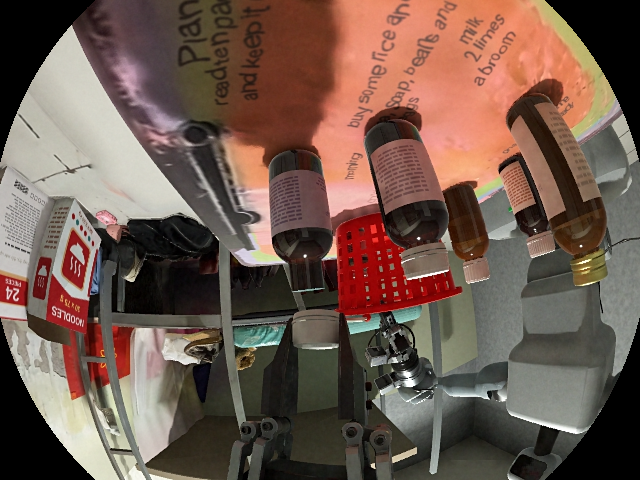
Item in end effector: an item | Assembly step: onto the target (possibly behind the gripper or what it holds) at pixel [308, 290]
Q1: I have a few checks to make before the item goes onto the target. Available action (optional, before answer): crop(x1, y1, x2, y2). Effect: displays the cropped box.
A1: crop(260, 260, 360, 360)
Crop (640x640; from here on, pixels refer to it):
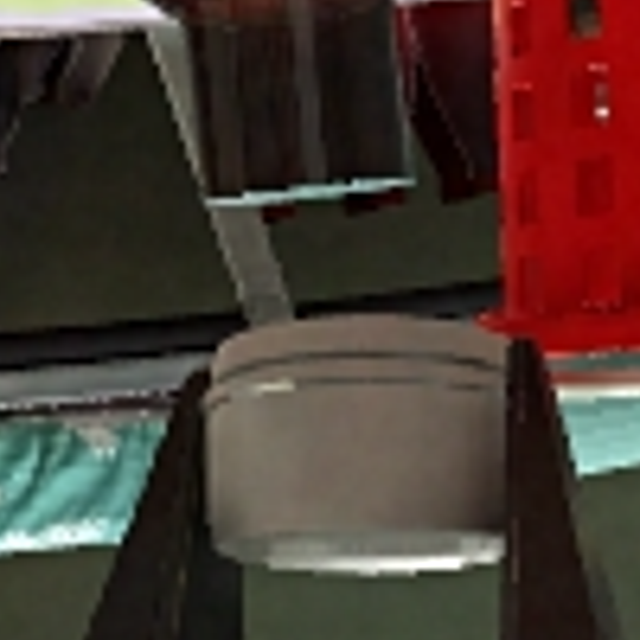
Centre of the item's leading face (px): (368, 356)
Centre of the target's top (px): (308, 192)
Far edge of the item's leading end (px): (365, 393)
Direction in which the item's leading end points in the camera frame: [-0.01, -0.82, 0.57]
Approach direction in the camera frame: [-0.12, -0.96, 0.26]
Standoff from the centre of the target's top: 16.7 mm
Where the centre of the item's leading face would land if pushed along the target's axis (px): (346, 182)
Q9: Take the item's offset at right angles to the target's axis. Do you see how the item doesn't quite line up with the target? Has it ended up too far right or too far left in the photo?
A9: It's ended up too far right.
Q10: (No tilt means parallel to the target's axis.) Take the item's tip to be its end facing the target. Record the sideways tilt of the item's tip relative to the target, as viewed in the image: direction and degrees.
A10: Right, 6.7°
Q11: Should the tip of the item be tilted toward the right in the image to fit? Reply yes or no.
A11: no
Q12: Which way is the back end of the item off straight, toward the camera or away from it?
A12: Toward the camera, by 19.4°.
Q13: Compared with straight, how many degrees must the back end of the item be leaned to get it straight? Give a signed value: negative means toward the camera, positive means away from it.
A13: +19.4°
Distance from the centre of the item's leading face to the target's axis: 12.3 mm
